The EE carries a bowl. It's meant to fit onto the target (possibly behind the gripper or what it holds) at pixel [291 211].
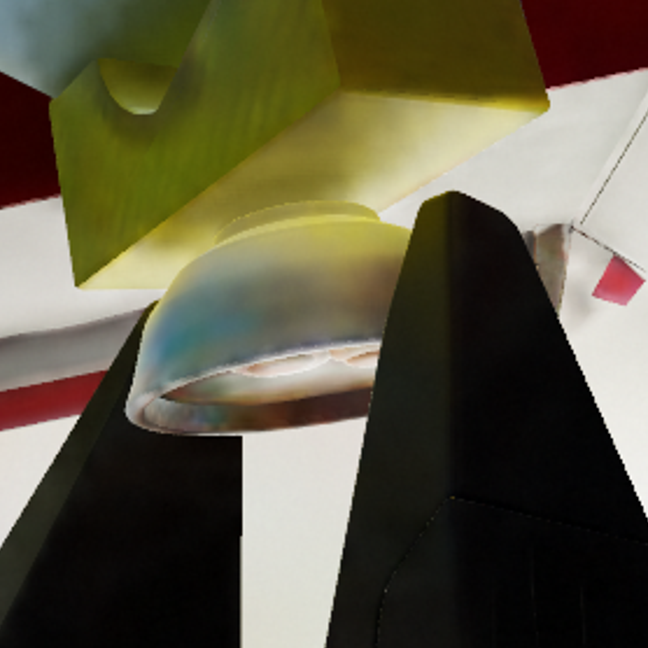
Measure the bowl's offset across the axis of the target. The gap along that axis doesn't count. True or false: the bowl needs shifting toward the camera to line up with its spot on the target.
False

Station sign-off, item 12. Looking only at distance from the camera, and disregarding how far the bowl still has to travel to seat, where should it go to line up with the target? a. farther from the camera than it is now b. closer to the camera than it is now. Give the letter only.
a

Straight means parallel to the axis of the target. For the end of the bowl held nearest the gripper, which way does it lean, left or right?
left

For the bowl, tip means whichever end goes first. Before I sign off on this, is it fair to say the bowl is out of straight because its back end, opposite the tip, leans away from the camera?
No
